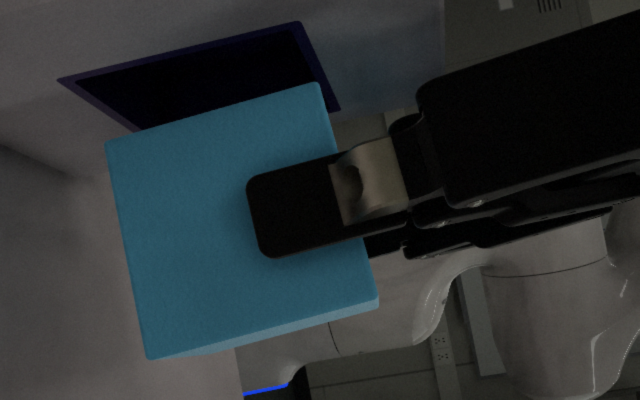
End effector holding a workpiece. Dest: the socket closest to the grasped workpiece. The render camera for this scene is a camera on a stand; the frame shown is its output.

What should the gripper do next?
Swing the workpiece's back end 5.9° to the left, pivoting on its leading end. Roll it 5.3° anticlockwise, as seen from its back end. Move the workpiece 3 mm to the left and 3 mm toward the viewer. Then push it straight in.

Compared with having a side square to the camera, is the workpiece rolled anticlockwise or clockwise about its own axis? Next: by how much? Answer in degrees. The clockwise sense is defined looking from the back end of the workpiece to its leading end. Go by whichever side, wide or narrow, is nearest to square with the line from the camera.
Anticlockwise, 8.2°

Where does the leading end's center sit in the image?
[233, 141]

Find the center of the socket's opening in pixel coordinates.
[217, 97]

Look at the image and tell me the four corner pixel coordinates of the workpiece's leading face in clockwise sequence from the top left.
[100, 140], [317, 78], [333, 142], [170, 188]

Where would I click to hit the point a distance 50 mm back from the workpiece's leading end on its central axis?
[271, 297]

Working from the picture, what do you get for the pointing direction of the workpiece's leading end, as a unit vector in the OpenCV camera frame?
[-0.26, -0.94, 0.22]

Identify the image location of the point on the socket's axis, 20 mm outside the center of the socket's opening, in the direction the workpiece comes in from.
[224, 157]

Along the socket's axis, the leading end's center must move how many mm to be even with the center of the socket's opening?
14 mm

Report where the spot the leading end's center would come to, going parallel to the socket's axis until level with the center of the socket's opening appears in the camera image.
[227, 100]

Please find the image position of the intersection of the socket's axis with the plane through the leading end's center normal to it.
[222, 139]
